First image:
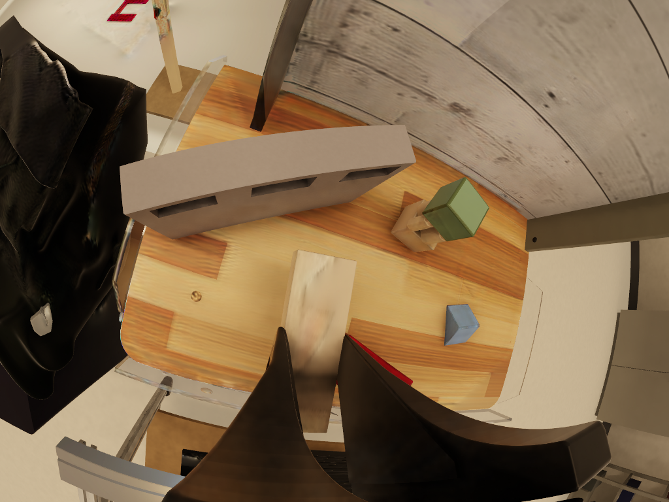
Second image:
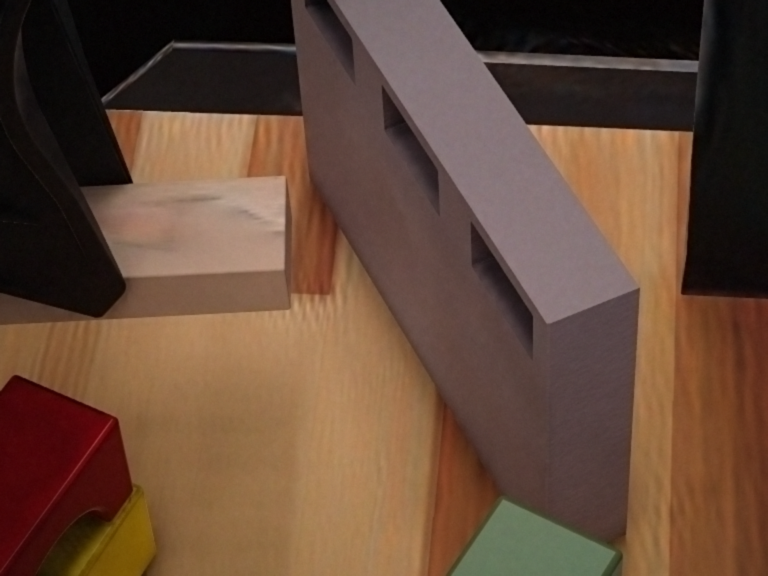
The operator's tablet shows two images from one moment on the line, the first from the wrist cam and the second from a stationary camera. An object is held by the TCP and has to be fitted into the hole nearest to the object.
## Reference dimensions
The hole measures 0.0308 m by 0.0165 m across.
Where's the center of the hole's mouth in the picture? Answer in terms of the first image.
(282, 186)
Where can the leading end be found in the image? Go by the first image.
(324, 255)
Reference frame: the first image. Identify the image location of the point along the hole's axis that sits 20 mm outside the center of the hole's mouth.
(291, 227)
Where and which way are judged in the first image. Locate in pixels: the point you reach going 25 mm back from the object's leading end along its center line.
(315, 307)
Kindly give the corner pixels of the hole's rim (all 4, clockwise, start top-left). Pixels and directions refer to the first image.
(252, 187), (317, 176), (309, 186), (250, 197)
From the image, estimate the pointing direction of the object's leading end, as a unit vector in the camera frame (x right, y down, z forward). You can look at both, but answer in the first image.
[0.17, -0.98, 0.11]
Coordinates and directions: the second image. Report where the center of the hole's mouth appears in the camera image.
(410, 150)
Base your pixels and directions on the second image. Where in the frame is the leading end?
(288, 242)
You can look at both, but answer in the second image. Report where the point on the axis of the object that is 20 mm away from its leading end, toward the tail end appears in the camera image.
(201, 246)
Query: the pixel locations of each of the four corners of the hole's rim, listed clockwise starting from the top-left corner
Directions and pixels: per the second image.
(381, 83), (438, 170), (440, 217), (384, 131)
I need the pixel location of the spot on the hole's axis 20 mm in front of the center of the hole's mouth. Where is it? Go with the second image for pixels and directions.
(332, 179)
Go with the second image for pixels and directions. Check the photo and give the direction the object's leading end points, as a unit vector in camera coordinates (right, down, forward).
[1.00, -0.05, -0.04]
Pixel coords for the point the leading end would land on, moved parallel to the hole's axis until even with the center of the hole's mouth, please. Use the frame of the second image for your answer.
(433, 187)
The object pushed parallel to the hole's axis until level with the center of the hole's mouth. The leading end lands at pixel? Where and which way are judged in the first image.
(307, 183)
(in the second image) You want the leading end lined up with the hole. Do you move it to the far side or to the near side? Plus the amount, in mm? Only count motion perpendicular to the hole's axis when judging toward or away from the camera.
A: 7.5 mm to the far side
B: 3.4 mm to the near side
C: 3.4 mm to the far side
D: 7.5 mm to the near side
A
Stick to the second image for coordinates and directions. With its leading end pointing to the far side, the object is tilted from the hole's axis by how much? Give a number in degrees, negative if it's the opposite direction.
-16.5
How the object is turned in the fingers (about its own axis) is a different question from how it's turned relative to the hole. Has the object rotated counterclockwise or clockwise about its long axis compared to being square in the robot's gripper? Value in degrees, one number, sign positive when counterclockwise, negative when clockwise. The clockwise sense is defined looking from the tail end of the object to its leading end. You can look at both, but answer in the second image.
-0.8
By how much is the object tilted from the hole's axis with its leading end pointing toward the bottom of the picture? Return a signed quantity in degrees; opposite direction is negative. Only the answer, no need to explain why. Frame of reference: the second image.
17.7
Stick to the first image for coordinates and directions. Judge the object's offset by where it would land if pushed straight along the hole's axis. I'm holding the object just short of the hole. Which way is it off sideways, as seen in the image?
Right.
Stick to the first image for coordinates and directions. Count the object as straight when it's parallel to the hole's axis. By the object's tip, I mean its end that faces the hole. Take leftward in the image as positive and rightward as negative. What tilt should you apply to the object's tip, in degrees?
23.4°
